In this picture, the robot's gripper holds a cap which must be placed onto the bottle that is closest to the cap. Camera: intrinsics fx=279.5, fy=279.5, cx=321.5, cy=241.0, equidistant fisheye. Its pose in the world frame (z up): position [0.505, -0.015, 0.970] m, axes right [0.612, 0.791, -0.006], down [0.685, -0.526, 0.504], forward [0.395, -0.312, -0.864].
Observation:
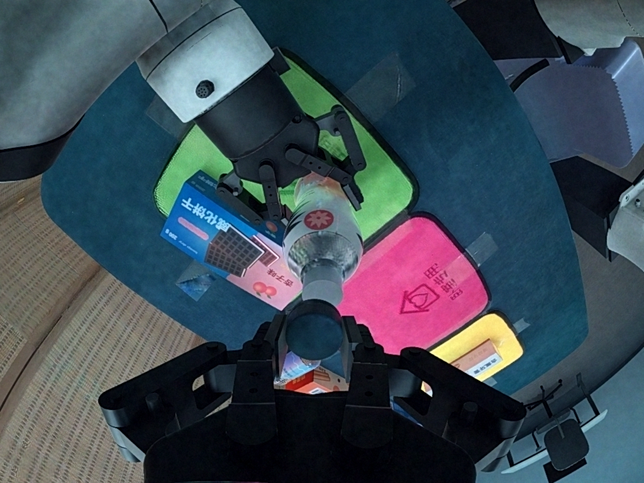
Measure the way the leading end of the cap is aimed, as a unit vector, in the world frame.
[0.22, -0.18, -0.96]
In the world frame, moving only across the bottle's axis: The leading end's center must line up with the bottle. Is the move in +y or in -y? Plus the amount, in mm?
+y, 3.2 mm
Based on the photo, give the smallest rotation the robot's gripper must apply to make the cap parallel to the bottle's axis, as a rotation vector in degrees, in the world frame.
[11, 13, 0]
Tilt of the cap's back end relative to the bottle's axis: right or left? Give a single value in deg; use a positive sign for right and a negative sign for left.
0
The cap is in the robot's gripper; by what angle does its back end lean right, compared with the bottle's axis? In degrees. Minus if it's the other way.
0
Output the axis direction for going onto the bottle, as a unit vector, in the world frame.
[0.00, 0.00, -1.00]
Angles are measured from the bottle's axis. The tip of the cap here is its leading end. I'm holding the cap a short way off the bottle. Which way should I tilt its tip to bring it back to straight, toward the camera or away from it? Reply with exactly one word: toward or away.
toward
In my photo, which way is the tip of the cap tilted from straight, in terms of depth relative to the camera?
Away from the camera
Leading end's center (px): (314, 322)
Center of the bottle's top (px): (322, 296)
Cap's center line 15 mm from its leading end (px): (314, 336)
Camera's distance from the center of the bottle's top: 18.2 cm
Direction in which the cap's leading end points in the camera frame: [-0.01, -0.24, 0.97]
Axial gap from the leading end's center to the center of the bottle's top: 24.4 mm
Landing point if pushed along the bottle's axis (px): (315, 295)
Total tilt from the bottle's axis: 17 degrees
